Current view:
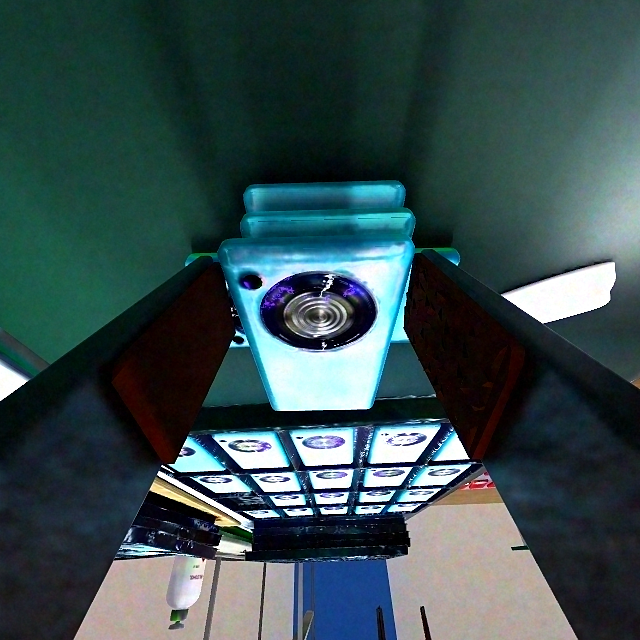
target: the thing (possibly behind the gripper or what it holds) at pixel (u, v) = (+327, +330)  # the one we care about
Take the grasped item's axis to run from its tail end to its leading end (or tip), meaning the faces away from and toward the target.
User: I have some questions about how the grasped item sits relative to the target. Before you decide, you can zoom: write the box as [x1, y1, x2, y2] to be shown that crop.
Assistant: [150, 130, 510, 490]
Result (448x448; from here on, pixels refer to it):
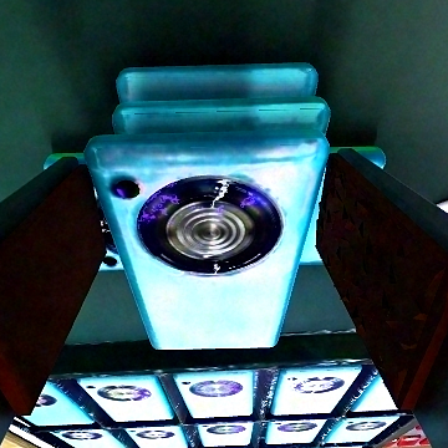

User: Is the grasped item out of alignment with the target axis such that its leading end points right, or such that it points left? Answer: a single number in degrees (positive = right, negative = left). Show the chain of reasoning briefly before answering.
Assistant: Leading end at (211, 267)
10 mm back along its center line: (211, 292)
If it were straight, that would be at (212, 292)
The difference has a component of 0.5 px left
At about 3.12 px/mm, that's 0.5 / 3.12 = 0.2 mm
Its tail end leans asin(0.2 / 10) = 1° that way, so its leading end points right
Final answer: 1

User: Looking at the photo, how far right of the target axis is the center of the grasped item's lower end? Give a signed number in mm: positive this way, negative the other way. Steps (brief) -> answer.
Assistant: Leading end at (211, 267), target at (221, 250)
Gap along the axis ≈ 7.5 mm
Pushed straight on, it lands at (210, 250)
Its miss has a component of 10.2 px left
Scale that way ≈ 2.83 px/mm
Offset = 10.2 / 2.83 = 3.6 mm
Final answer: -3.6

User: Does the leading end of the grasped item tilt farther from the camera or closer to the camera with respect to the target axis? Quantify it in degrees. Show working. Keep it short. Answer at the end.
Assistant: If it were straight, the grasped item would be seen about 54° from end-on
It's seen about 54° from end-on
Its tail end leans 54 - 54 = 0°
Final answer: 0°

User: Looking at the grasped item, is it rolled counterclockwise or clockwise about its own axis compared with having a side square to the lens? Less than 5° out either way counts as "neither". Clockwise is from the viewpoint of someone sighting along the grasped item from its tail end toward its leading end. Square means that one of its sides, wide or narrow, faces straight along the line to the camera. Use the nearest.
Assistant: neither
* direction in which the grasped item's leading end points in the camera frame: [-0.01, -0.75, 0.66]
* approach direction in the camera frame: [-0.03, -0.75, 0.66]
